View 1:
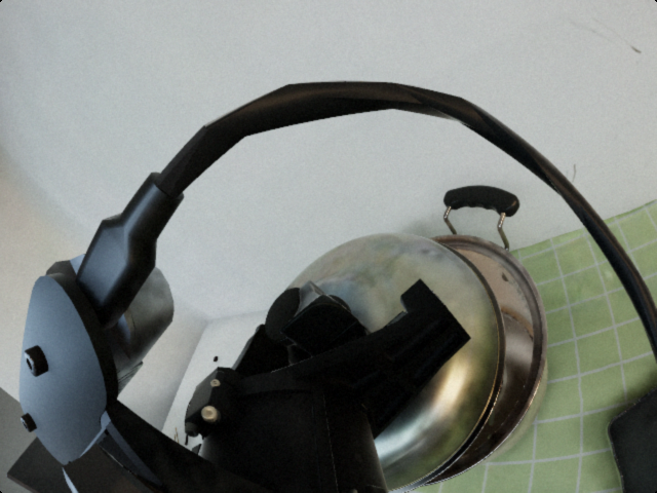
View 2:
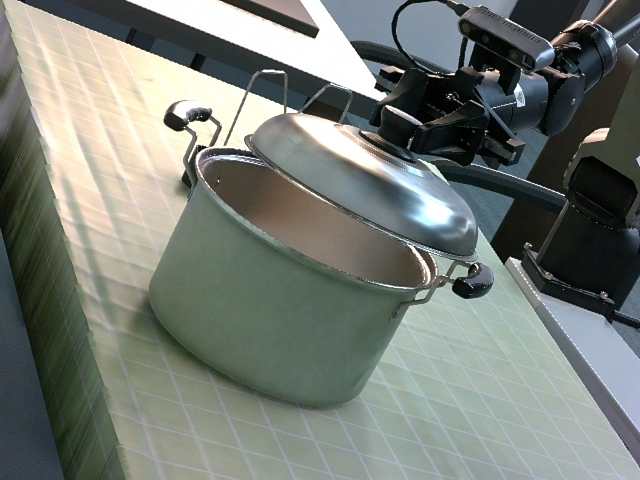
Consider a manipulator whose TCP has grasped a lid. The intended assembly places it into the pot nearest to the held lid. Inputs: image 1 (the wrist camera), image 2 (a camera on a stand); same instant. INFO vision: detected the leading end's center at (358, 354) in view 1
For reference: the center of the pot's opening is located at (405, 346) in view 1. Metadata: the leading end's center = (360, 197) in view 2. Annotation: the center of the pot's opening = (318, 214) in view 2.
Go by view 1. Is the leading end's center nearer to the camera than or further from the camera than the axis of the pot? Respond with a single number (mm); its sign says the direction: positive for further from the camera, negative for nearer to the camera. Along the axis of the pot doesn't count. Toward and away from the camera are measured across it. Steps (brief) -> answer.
View 1: leading end at (358, 354), pot at (405, 346)
View 2: leading end at (360, 197), pot at (318, 214)
Let g be the gap along the axis, d the offset away from view 1's camera, and s the offset downward in view 1
s ≈ 25.0 mm
In view 1 it looks 25.4 mm out along the axis: 0.63 g + 0.77 d - 0.07 s = 25.4
In view 2 it looks 28.1 mm out along the axis: 0.96 g - 0.29 d - 0.02 s = 28.1
Solving: g = 32.4 mm, d = 8.7 mm
=> +8.7
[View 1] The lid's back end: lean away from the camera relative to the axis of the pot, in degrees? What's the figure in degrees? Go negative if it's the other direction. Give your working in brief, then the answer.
If it were straight, the lid would be seen about 46° from end-on
It's seen about 39° from end-on
Its back end leans 46 - 39 = 7° nearer to the camera, so its leading end points further from the camera
=> -7
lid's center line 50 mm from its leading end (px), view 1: (314, 331)
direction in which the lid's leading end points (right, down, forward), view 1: [0.63, 0.56, 0.54]
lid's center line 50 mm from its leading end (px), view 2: (388, 144)
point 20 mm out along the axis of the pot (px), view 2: (329, 194)
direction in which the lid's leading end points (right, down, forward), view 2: [-0.45, 0.87, 0.19]
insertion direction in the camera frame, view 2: [-0.44, 0.85, 0.31]
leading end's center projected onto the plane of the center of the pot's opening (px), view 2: (343, 231)
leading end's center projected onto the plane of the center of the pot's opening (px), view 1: (382, 367)
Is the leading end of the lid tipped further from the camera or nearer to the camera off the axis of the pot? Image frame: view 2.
nearer
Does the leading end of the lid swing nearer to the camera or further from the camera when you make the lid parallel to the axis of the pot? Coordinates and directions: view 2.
further
